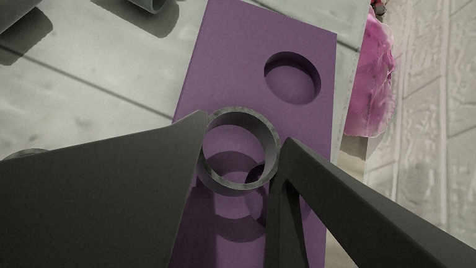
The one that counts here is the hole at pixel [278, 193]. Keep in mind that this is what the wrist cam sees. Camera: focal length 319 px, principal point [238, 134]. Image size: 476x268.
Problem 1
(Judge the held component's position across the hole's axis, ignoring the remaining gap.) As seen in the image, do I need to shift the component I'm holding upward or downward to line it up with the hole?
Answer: downward
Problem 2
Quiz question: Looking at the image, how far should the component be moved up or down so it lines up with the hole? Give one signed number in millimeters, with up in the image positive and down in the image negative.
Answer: -8.9 mm
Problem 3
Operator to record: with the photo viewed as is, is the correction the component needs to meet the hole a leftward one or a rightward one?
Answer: Rightward
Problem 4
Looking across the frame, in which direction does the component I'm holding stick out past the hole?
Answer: To the left.
